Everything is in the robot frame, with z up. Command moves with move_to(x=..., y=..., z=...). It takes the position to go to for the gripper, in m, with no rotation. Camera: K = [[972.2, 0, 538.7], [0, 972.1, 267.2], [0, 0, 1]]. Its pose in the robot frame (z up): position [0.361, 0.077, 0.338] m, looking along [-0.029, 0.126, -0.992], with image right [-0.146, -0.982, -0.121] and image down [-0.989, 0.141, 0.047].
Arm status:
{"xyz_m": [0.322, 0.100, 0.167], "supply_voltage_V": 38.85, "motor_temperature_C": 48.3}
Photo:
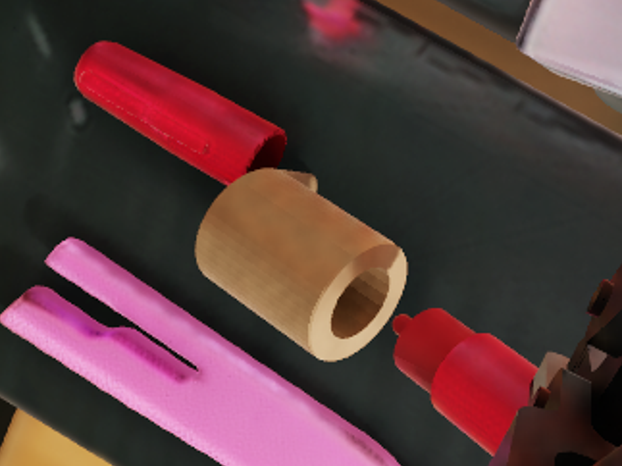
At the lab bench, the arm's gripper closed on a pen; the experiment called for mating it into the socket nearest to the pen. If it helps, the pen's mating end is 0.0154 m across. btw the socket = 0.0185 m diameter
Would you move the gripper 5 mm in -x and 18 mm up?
move_to(x=0.317, y=0.100, z=0.185)
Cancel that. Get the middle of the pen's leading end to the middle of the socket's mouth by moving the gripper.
move_to(x=0.326, y=0.109, z=0.160)
